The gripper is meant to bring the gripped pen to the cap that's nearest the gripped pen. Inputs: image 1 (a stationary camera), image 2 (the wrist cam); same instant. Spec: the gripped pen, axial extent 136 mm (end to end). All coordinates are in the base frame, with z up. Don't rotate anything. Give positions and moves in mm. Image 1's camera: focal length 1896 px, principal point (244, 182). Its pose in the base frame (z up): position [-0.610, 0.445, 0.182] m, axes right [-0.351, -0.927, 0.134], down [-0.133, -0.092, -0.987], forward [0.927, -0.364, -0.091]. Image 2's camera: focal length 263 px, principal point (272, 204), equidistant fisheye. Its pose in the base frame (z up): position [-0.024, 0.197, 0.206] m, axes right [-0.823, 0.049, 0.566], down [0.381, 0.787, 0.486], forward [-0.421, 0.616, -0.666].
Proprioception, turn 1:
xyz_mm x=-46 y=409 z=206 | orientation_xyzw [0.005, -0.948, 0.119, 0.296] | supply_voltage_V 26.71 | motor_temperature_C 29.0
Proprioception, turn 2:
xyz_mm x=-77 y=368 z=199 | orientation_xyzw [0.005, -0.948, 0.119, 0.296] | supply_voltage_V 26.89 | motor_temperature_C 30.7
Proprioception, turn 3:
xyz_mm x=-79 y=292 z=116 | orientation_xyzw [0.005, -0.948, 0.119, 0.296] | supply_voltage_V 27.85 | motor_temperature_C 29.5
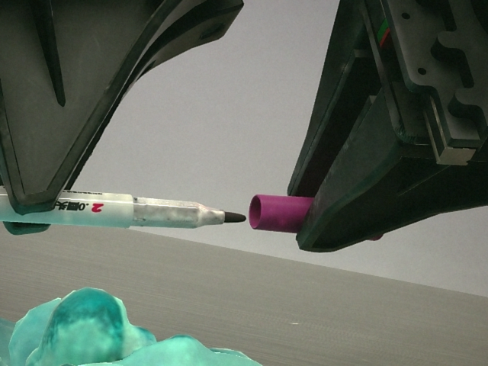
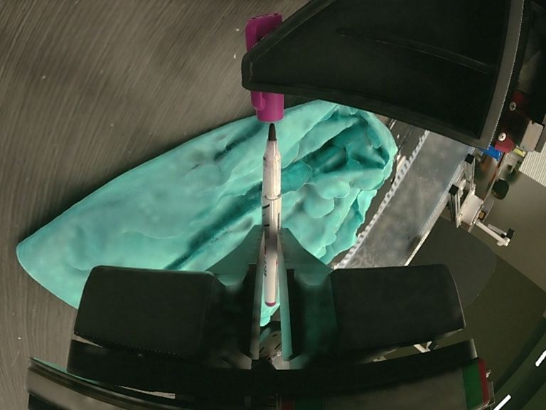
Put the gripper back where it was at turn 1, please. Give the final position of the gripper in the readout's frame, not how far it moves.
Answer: x=-46 y=409 z=206
